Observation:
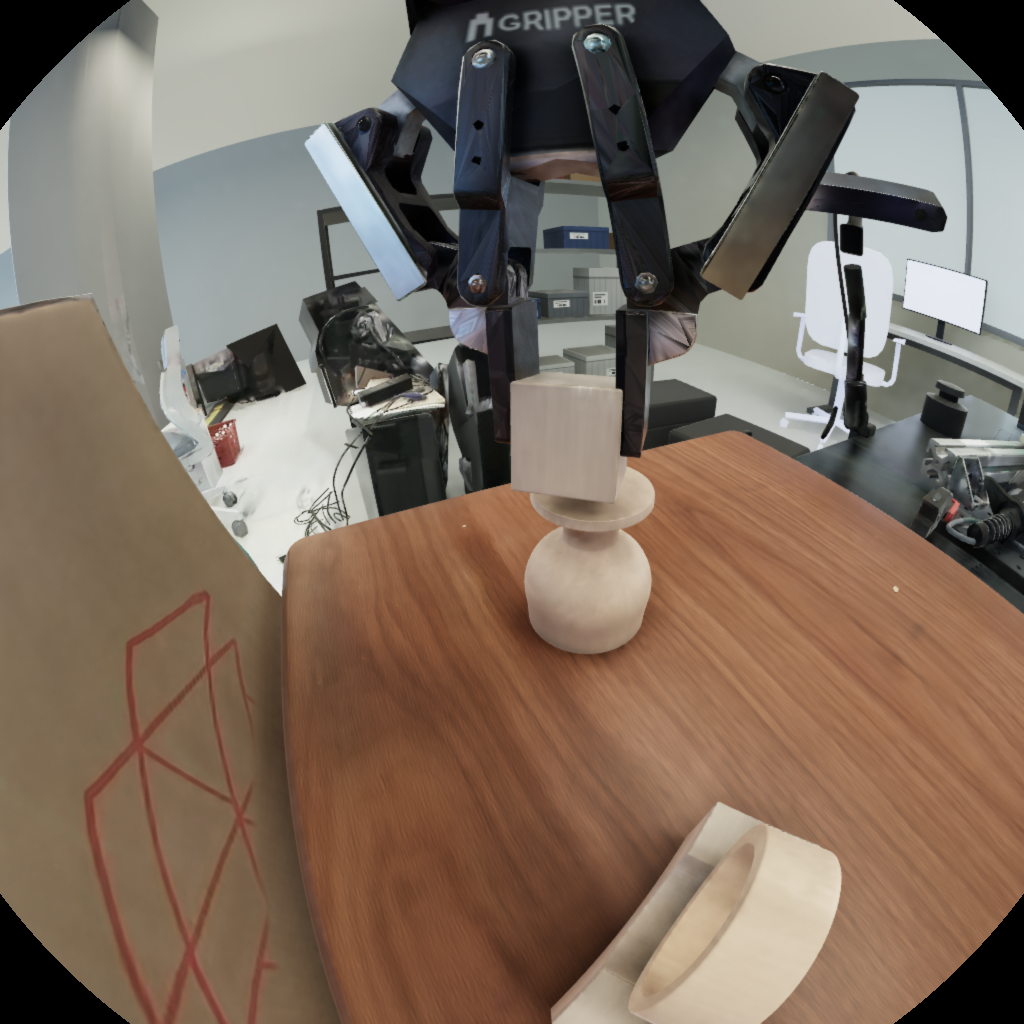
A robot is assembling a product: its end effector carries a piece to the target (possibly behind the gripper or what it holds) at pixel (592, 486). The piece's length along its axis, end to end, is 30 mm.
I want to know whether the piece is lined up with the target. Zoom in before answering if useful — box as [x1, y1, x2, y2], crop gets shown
[420, 350, 770, 700]
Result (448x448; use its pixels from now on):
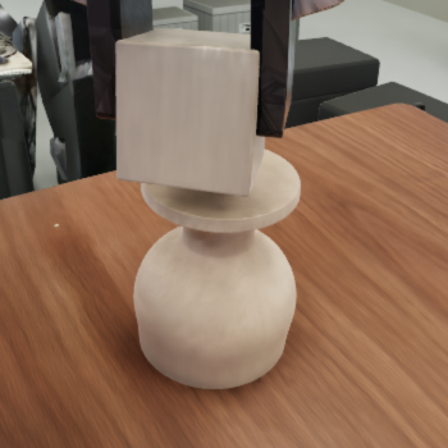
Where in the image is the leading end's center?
[195, 167]
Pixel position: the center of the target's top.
[221, 174]
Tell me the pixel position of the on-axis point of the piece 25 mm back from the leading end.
[201, 58]
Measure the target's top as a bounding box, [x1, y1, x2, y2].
[141, 139, 300, 218]
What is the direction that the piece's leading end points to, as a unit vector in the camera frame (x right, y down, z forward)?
[-0.01, 0.91, 0.41]
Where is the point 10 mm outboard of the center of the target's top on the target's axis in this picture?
[222, 139]
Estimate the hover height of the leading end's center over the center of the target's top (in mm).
9 mm
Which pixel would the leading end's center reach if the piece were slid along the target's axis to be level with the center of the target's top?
[195, 200]
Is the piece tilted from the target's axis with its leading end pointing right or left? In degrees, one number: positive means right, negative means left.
-2.2
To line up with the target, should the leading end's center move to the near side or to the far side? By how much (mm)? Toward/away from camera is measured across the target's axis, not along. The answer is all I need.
far side, 13 mm
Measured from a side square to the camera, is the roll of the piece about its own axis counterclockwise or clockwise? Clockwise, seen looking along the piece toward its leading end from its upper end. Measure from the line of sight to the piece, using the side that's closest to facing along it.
clockwise
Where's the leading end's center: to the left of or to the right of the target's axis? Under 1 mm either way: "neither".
left
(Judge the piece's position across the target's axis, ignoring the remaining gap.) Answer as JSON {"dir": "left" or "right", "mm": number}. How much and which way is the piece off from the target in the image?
{"dir": "left", "mm": 6}
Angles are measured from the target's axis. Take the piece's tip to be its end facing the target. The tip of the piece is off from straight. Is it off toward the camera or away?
toward
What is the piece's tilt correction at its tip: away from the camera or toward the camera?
The tip needs 8.9° away from the camera.
